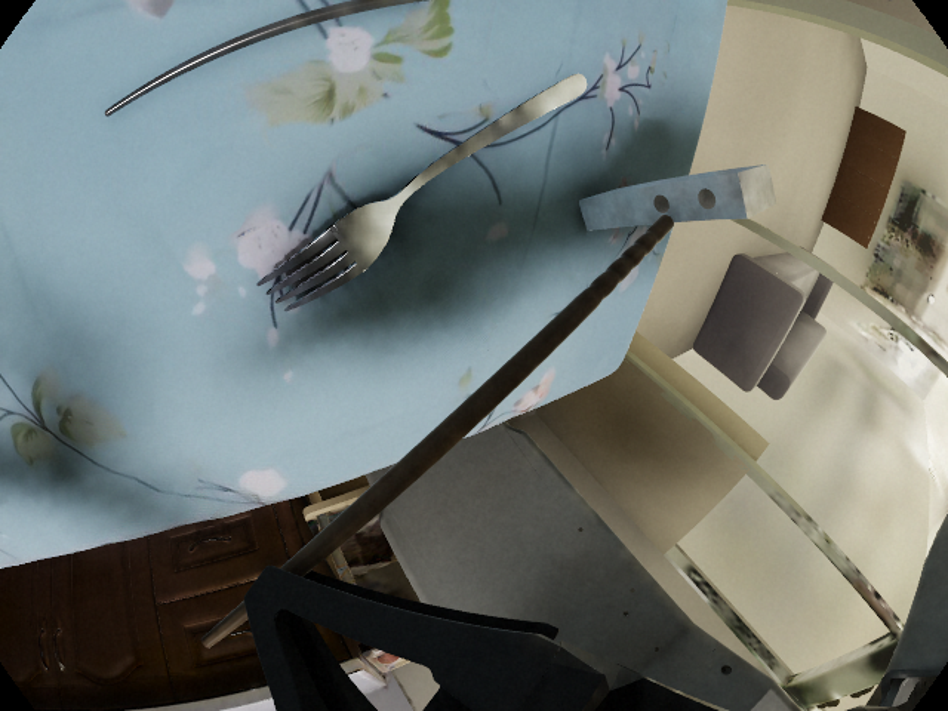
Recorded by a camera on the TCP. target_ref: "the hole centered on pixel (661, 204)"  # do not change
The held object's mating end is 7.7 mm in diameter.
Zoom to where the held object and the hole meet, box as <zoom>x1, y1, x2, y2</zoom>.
<zoom>590, 140, 740, 290</zoom>
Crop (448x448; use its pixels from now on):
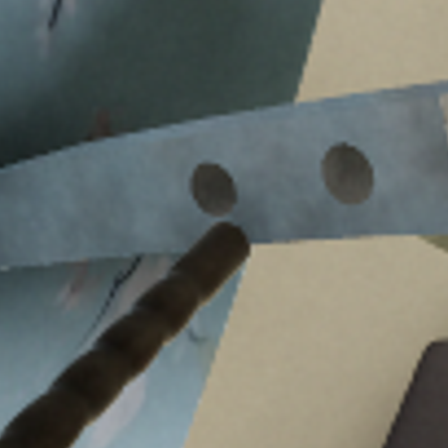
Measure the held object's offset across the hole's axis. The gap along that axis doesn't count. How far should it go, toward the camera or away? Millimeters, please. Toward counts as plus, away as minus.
-10 mm
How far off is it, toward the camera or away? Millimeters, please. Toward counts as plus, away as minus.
+10 mm
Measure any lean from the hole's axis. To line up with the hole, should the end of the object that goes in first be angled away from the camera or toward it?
toward
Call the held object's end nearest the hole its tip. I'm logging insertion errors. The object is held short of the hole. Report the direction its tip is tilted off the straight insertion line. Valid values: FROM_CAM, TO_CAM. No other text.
FROM_CAM
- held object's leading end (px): [230, 241]
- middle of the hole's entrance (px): [213, 189]
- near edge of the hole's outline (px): [233, 181]
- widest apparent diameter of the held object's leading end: 51 px
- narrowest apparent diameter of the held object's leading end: 39 px
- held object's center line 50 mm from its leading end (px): [71, 403]
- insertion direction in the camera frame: [0.85, -0.43, 0.30]
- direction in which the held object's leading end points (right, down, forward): [0.71, -0.62, 0.34]
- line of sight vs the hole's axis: 38°
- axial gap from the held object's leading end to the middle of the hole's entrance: 13 mm
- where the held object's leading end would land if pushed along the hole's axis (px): [275, 223]
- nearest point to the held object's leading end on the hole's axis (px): [166, 206]
